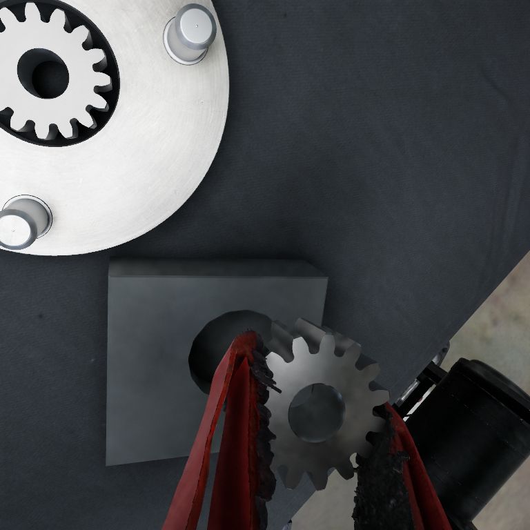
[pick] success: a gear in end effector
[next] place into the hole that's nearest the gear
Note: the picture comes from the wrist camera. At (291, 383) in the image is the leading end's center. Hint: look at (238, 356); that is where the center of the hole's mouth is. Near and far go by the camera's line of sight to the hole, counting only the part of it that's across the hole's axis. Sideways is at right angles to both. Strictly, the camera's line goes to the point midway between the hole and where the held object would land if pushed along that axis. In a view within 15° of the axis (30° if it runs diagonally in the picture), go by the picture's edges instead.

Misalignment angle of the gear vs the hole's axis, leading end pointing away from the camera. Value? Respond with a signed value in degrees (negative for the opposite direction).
15
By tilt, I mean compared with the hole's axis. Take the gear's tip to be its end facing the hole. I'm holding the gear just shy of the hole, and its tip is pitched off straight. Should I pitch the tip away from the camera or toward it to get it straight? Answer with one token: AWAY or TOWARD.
TOWARD
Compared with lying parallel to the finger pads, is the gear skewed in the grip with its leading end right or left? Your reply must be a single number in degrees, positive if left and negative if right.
0
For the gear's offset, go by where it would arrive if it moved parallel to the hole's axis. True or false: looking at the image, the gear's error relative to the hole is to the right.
True
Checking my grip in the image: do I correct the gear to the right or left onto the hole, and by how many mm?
Left, 11.5 mm
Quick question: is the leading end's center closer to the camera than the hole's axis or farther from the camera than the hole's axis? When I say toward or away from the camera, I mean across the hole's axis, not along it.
Closer
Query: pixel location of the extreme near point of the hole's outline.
(214, 318)
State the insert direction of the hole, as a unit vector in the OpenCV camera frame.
[-0.31, -0.28, 0.91]
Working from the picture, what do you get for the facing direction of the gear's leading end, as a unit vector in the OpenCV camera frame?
[-0.21, -0.04, 0.98]
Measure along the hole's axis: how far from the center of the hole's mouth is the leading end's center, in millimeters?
53.8 mm
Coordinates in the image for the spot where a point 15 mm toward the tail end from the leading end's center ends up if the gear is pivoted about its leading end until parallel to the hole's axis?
(310, 410)
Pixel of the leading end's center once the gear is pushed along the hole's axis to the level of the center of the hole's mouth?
(246, 318)
